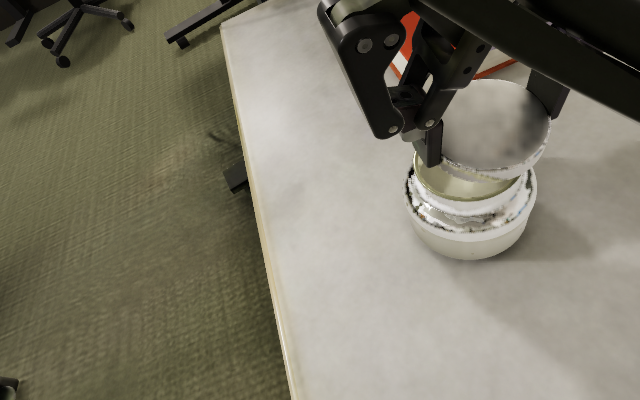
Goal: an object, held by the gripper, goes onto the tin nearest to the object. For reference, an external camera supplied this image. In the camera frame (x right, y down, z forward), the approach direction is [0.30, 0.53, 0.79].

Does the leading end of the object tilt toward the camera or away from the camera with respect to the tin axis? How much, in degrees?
Away, 4.7°
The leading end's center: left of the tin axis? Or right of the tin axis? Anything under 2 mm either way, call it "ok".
Right
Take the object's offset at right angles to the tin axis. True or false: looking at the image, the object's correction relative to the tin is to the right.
False
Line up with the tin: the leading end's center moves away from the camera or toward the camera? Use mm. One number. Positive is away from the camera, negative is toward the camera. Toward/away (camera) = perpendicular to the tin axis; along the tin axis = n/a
-10.7
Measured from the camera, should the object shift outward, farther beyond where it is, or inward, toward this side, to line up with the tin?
Inward
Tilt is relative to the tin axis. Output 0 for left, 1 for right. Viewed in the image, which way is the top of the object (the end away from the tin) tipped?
1
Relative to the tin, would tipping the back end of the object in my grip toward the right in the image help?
No
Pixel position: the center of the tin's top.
[466, 156]
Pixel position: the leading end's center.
[482, 135]
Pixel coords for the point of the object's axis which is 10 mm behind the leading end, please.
[484, 124]
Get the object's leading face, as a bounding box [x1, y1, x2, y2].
[424, 93, 545, 183]
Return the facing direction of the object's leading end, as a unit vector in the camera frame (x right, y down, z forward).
[0.25, 0.45, 0.85]
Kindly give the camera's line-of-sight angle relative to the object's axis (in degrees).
37.1°
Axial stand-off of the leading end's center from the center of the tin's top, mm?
6.0 mm
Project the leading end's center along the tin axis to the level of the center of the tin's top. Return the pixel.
[481, 142]
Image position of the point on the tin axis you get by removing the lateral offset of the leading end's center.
[466, 149]
